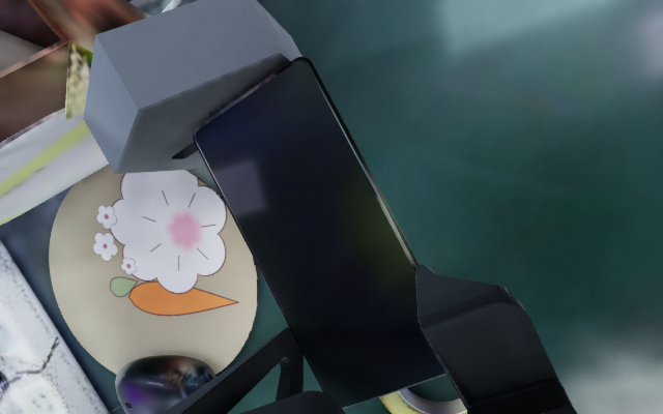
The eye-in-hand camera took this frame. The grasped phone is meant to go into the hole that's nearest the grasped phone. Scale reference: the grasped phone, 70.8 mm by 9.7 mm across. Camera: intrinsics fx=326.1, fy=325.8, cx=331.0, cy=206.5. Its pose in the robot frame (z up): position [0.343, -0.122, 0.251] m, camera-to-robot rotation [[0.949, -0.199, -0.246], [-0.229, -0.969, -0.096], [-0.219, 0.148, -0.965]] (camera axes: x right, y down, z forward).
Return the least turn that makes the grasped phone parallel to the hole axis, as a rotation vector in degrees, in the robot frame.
[3, 1, 1]
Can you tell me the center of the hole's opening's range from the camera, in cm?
20.0 cm
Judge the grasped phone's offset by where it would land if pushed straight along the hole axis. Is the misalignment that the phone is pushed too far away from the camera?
No
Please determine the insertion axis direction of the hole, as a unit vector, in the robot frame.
[-0.28, 0.96, 0.00]
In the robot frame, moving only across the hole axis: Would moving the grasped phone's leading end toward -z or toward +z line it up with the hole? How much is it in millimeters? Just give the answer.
21 mm -z
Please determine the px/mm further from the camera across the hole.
0.6
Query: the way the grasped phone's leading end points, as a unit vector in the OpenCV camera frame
[-0.46, -0.89, 0.02]
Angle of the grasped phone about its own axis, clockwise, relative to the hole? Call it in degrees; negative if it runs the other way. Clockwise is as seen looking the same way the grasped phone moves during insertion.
0
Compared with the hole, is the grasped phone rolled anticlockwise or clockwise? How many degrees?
0°
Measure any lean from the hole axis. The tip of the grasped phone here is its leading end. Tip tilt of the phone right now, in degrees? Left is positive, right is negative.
-2°
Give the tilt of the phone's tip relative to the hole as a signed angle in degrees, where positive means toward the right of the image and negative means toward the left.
+2°
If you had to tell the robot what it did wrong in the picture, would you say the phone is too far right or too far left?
I'd say it's too far right.
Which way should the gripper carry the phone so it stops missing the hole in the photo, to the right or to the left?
It should carry it to the left.
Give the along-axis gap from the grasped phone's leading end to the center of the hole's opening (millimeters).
2
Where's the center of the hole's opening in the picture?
[225, 125]
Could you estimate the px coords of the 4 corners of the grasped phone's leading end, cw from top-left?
[190, 129], [301, 52], [307, 59], [201, 131]
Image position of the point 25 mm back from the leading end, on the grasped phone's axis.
[271, 141]
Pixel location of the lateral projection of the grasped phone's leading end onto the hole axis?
[227, 129]
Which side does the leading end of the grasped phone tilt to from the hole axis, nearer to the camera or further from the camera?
further
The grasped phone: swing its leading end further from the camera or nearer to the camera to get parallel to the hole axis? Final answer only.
nearer
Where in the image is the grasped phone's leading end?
[247, 95]
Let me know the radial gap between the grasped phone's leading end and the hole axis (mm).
35
